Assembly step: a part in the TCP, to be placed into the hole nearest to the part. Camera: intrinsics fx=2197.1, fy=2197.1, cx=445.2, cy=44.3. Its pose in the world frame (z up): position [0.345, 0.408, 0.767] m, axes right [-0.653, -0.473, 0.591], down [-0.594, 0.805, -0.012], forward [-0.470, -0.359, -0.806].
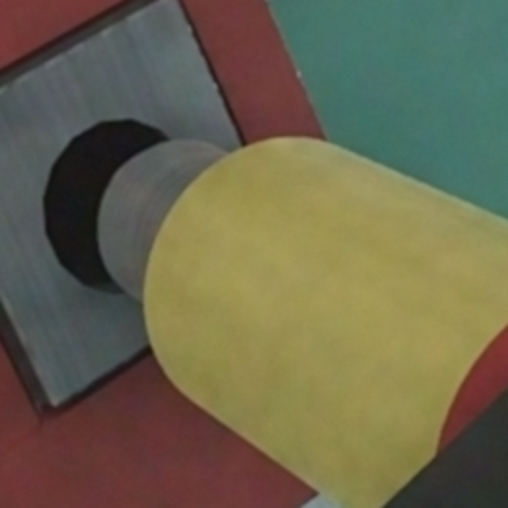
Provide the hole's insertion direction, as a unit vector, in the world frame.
[0.00, 0.00, -1.00]
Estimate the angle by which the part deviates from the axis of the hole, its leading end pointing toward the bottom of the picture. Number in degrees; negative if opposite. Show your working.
Leading end at (162, 213)
30 mm back along its center line: (333, 311)
If it were straight, that would be at (363, 234)
The difference has a component of 79.2 px toward the bottom of the picture
At about 13.87 px/mm, that's 79.2 / 13.87 = 5.7 mm
Its rear end leans asin(5.7 / 30) = 11° that way, so its leading end points toward the top of the picture
Answer: -11
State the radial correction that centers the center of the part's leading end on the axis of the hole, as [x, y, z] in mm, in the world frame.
[1.8, 0.6, 0.0]
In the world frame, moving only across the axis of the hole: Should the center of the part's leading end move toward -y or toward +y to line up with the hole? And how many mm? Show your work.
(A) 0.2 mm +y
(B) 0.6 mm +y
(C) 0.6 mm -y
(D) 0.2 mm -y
Move toward the bottom of the picture ≈ -0.3 mm, along [-0.48, 0.88, 0.00]
Move away from the viewer ≈ -1.9 mm, along [-0.88, -0.48, 0.00]
y: -0.3 × 0.88 + -1.9 × -0.48 = 0.6 mm
Answer: B
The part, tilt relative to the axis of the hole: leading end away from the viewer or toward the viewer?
away
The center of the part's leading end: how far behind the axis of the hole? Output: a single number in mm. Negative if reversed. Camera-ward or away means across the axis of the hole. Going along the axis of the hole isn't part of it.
1.9
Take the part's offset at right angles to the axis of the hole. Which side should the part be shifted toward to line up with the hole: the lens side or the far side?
the lens side
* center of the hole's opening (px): (122, 206)
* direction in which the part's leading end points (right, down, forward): [-0.52, -0.17, 0.84]
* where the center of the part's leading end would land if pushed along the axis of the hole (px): (141, 211)
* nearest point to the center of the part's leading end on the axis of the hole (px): (143, 208)
